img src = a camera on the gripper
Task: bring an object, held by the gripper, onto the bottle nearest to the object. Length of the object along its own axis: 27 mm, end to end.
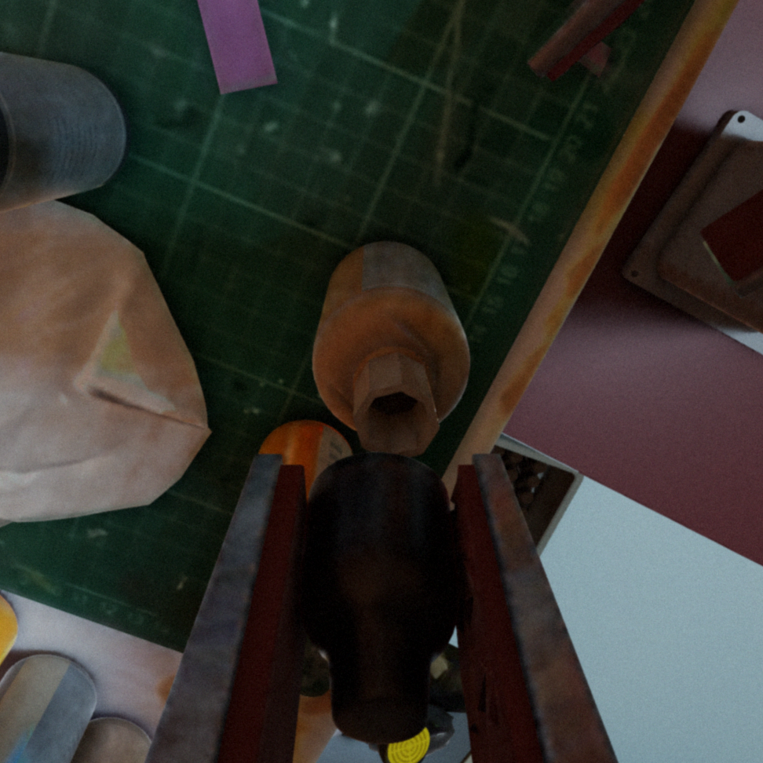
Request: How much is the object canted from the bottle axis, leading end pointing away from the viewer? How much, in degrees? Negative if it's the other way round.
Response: -15
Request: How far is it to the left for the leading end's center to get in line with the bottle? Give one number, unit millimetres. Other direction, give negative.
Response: -3.5
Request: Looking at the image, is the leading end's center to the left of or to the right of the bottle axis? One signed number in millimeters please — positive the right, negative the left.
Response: -3.5
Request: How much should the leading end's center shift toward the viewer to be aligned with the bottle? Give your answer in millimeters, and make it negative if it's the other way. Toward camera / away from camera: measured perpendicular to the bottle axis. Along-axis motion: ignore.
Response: 0.1
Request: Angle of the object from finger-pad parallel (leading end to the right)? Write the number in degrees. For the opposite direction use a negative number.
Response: 0
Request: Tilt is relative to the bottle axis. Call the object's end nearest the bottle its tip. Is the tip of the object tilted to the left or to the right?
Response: The tip is tilted to the right.
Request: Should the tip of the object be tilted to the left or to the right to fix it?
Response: The tip should be tilted to the left.
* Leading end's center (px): (378, 500)
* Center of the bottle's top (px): (396, 423)
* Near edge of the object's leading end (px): (373, 449)
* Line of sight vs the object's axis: 50 degrees
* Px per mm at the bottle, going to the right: 5.8
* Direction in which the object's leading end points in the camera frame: [0.03, -0.50, 0.86]
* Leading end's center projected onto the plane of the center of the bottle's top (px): (376, 425)
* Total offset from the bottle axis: 3.5 mm
